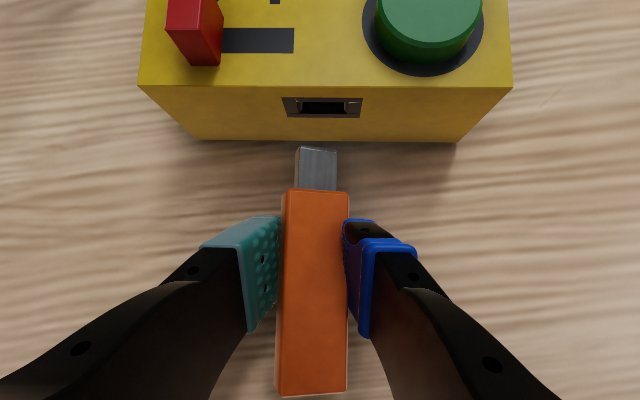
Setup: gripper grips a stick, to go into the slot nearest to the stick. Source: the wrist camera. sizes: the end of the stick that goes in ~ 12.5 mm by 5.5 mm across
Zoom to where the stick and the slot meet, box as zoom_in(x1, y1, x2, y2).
zoom_in(220, 80, 440, 300)
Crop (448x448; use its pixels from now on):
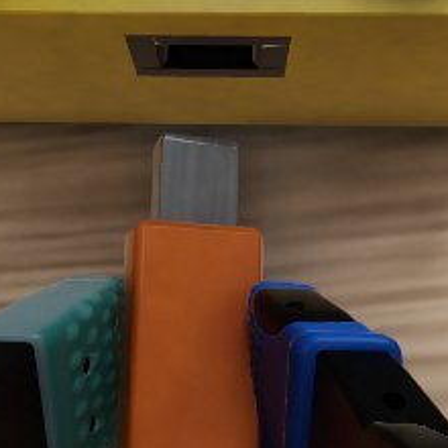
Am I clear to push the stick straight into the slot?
No. Roll the stick 18.1° counterclockwise, as seen from its back end. Shift the stick 1.6 mm right and 4.0 mm to the near side. Then push it straight in.
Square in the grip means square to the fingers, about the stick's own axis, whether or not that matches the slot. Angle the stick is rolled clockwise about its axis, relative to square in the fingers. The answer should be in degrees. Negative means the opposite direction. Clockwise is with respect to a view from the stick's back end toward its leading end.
+18.4
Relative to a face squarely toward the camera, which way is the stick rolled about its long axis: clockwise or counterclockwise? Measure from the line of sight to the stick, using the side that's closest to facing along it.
Clockwise
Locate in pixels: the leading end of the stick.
(196,139)
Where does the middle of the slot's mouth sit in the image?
(208,57)
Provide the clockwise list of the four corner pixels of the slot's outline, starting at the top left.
(159,46), (257,46), (255,68), (163,67)
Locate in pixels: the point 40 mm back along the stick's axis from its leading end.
(189,401)
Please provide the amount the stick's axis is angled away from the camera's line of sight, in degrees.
72.7°
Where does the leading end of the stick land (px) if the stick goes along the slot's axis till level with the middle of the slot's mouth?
(198,67)
